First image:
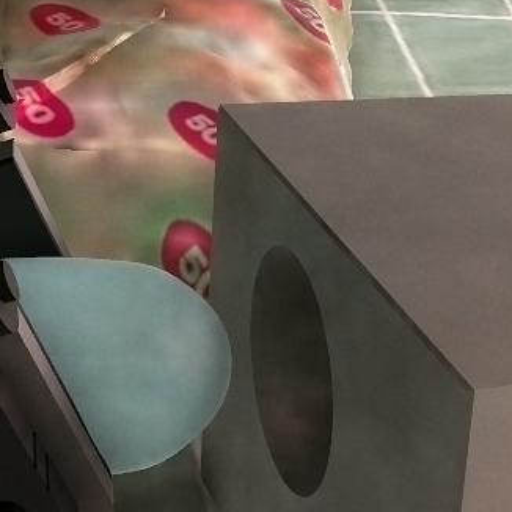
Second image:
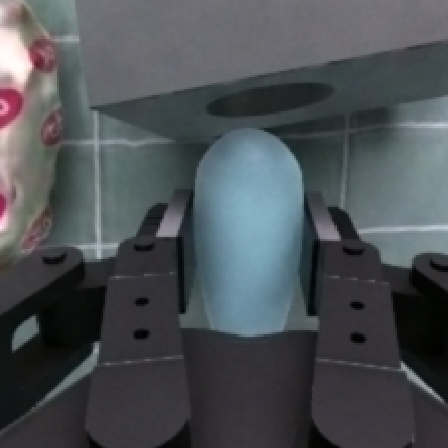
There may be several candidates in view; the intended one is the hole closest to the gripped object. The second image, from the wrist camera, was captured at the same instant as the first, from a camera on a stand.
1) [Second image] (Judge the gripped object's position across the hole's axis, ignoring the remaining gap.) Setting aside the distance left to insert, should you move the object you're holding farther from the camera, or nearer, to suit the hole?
Nearer

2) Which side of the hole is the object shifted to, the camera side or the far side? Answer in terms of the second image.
The far side, 2.5 mm.

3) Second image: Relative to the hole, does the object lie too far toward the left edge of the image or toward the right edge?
It lies too far toward the left edge.
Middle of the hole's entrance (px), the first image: (288, 370)
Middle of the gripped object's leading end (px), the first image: (230, 362)
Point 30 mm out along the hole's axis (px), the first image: (73, 397)
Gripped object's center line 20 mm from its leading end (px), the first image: (86, 366)
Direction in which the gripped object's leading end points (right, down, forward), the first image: [0.93, 0.02, 0.38]
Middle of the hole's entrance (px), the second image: (270, 101)
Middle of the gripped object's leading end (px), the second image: (249, 129)
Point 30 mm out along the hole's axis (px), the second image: (285, 207)
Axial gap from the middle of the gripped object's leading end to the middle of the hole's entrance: 6.3 mm
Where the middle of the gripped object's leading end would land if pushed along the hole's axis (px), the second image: (246, 107)
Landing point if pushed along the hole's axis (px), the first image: (272, 357)

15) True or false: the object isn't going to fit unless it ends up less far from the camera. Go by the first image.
True

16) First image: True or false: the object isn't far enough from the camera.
False
